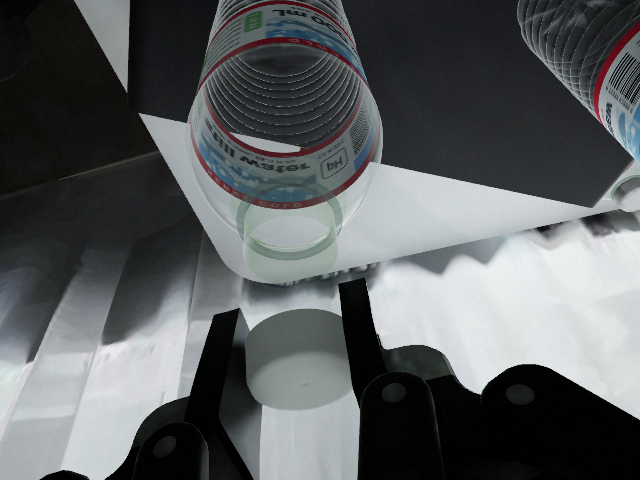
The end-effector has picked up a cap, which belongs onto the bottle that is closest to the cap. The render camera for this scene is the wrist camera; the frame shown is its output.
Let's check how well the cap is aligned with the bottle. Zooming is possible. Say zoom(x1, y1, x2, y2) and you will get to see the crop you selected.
zoom(160, 90, 460, 390)
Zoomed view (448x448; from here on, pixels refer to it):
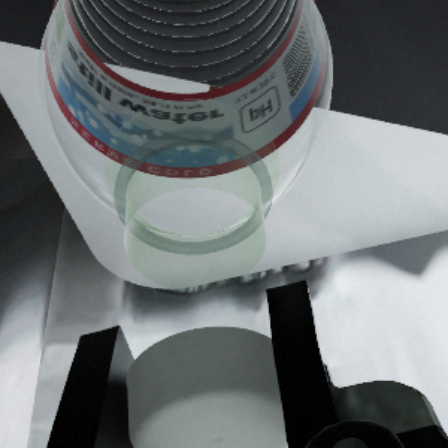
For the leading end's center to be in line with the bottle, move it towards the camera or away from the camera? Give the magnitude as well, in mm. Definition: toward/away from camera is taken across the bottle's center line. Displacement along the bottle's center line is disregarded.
Towards, 17 mm
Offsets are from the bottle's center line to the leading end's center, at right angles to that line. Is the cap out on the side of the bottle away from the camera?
Yes
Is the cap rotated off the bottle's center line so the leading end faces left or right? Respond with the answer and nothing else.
Left
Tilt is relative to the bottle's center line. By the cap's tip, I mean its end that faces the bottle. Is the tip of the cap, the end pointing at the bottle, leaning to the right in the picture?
No
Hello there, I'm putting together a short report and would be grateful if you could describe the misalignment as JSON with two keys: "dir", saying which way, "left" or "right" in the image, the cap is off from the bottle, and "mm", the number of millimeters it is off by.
{"dir": "right", "mm": 1}
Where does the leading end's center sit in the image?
(209, 379)
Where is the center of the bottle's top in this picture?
(194, 199)
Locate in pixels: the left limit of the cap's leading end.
(126, 388)
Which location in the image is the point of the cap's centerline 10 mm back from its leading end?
(215, 432)
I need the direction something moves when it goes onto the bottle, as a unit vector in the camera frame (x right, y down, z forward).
[-0.07, -0.68, 0.73]
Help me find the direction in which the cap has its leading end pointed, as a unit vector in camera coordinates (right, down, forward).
[-0.13, -0.68, 0.73]
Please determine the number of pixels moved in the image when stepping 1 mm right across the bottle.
5.6
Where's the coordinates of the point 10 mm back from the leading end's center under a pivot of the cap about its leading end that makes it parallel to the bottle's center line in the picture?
(212, 432)
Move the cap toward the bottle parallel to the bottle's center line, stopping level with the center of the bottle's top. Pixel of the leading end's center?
(203, 263)
